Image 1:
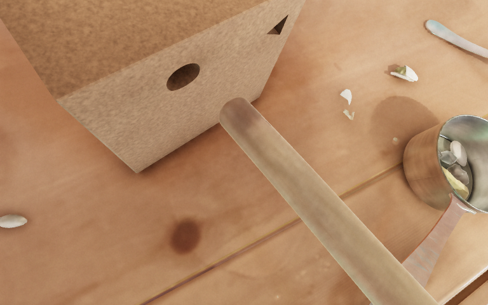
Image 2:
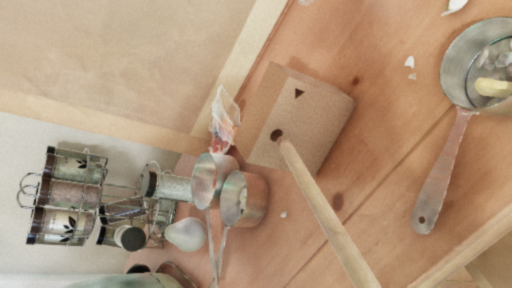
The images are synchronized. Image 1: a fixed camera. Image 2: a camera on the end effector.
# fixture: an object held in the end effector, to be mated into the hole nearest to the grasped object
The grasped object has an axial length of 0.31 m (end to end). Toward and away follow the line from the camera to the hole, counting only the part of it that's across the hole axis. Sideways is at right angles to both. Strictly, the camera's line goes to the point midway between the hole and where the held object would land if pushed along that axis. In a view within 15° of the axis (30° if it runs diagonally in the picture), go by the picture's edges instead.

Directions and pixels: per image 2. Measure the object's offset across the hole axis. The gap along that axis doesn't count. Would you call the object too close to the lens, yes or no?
Yes

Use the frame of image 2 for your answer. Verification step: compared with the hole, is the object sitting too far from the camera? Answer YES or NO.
NO

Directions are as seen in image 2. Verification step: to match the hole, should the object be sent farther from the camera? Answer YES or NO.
YES

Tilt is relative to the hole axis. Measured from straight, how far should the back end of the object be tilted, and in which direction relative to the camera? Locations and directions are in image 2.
9°, away from the camera

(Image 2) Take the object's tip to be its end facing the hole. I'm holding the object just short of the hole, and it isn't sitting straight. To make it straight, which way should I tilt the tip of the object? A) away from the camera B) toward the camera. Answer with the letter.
B

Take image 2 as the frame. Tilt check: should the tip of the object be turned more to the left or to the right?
left

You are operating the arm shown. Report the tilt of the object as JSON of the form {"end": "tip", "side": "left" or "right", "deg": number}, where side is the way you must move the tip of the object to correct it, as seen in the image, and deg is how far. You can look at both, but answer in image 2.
{"end": "tip", "side": "left", "deg": 5}
